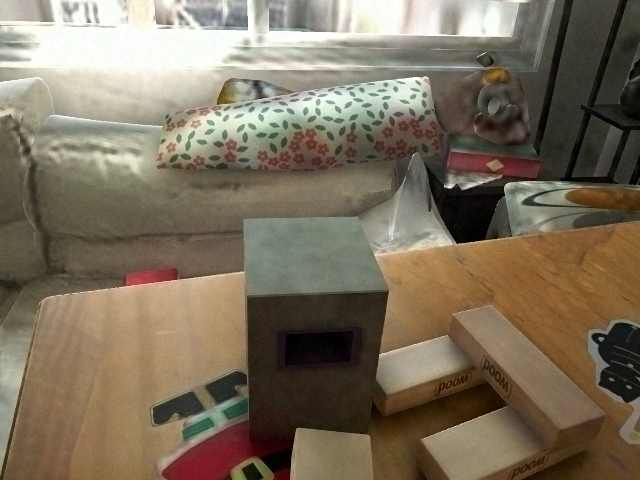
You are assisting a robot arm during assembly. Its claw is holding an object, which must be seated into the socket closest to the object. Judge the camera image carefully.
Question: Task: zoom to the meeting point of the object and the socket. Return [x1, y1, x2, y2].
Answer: [180, 230, 430, 480]
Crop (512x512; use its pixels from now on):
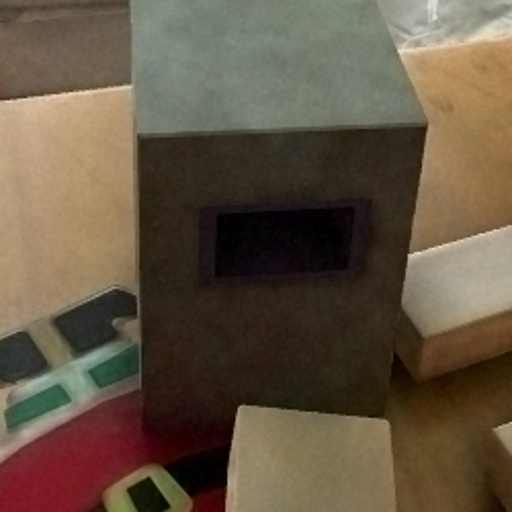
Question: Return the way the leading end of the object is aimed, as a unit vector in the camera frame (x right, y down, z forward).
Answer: [0.01, -0.52, 0.85]
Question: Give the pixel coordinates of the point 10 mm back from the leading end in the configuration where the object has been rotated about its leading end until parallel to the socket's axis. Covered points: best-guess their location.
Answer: [318, 492]
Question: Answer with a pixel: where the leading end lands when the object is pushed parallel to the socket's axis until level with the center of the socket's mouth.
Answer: [276, 276]
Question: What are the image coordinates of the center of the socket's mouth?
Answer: [284, 242]
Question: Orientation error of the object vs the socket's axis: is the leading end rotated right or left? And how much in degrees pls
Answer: Right, 9 degrees
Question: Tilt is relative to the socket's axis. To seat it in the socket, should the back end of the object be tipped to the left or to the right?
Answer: right
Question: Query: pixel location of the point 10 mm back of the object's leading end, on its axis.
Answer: [308, 493]
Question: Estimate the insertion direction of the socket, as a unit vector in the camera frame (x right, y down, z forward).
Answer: [-0.15, -0.51, 0.85]
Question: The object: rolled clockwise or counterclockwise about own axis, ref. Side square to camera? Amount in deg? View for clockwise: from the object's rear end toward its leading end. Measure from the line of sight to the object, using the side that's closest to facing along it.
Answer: Clockwise, 9 degrees
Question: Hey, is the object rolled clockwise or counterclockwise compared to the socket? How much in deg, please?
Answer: Clockwise, 5 degrees
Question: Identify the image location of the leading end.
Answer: [307, 439]
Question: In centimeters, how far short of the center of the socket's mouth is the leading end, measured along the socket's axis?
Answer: 3.7 cm
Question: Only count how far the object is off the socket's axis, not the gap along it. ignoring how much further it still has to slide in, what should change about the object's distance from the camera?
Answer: make it closer
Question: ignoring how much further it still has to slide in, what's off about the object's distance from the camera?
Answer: it's too far
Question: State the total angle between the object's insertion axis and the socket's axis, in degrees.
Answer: 9 degrees
